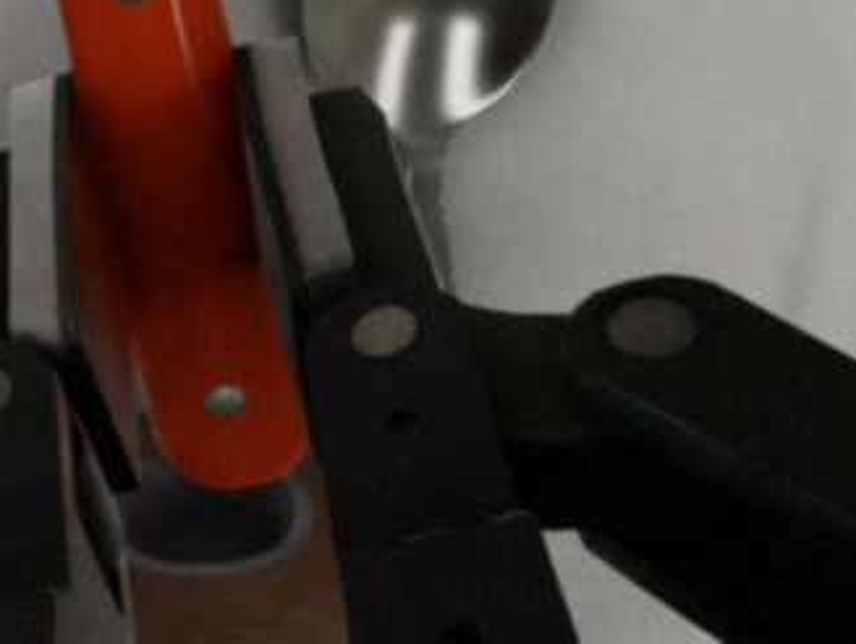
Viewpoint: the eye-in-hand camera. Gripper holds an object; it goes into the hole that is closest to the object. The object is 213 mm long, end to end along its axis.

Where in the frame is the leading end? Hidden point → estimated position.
[247, 473]
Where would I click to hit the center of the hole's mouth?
[204, 510]
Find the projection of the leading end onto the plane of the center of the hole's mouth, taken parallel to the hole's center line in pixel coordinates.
[244, 541]
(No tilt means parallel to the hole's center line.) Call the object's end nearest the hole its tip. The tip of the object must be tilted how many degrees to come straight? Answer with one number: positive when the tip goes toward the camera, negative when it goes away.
-13°
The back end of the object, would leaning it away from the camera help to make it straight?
No
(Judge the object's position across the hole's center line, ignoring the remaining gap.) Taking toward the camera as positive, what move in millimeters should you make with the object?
-4.8 mm
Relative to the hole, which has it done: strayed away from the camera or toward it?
toward
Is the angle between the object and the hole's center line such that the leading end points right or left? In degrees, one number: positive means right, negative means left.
11
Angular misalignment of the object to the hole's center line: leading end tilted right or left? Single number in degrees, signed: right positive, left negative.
11
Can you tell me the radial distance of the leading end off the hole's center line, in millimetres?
6.9
